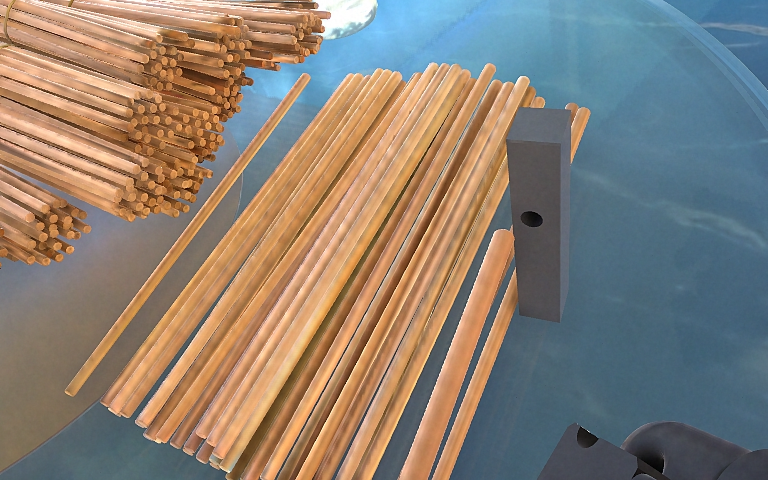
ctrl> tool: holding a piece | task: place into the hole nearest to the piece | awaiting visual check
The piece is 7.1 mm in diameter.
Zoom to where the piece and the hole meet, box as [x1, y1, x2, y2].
[420, 150, 580, 310]
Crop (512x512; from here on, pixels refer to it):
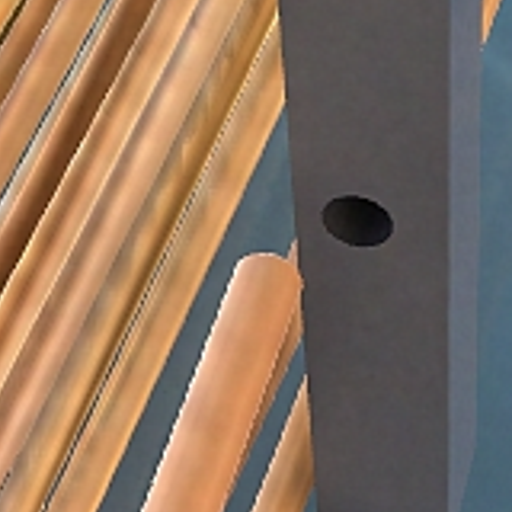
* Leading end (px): (270, 274)
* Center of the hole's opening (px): (357, 221)
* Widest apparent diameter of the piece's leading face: 69 px
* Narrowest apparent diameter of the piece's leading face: 45 px
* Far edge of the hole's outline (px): (348, 244)
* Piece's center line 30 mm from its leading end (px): (187, 495)
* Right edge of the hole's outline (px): (392, 232)
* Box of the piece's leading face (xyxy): [237, 249, 303, 298]
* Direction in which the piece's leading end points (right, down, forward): [0.38, -0.71, 0.59]
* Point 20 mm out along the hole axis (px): (313, 356)
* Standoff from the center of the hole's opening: 13.4 mm
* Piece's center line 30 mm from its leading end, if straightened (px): (191, 497)
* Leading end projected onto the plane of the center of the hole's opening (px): (301, 187)
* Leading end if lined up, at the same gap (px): (328, 310)
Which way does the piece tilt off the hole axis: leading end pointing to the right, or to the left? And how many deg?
Right, 1°
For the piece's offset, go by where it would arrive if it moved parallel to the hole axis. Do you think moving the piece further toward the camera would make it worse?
Yes
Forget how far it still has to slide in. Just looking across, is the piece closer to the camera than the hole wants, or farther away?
closer
